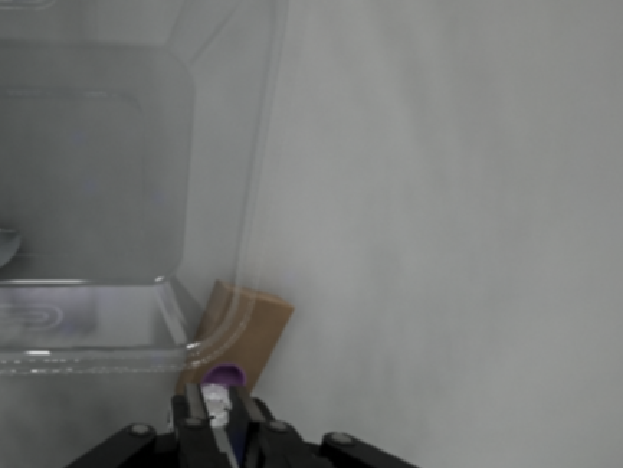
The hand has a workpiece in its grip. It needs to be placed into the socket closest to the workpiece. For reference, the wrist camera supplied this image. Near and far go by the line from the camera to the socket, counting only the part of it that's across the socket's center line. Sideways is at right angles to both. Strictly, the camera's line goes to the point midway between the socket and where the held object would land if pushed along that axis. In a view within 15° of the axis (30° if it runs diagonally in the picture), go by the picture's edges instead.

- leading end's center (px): [213, 398]
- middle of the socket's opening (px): [223, 383]
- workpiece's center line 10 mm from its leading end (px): [213, 411]
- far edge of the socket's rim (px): [231, 398]
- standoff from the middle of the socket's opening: 16 mm
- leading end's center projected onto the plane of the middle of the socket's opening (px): [204, 381]
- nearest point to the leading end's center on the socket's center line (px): [232, 400]
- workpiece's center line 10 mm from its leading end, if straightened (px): [218, 410]

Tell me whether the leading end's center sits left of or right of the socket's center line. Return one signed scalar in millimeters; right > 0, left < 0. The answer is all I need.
-8

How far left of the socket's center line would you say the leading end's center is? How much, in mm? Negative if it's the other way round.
8

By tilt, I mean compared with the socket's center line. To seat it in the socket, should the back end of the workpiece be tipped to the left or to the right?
right

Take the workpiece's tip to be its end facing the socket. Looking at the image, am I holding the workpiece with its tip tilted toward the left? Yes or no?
No

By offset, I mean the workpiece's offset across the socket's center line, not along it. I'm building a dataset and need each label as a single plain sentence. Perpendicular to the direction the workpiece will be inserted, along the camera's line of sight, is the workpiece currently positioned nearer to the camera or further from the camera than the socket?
It is positioned nearer to the camera.
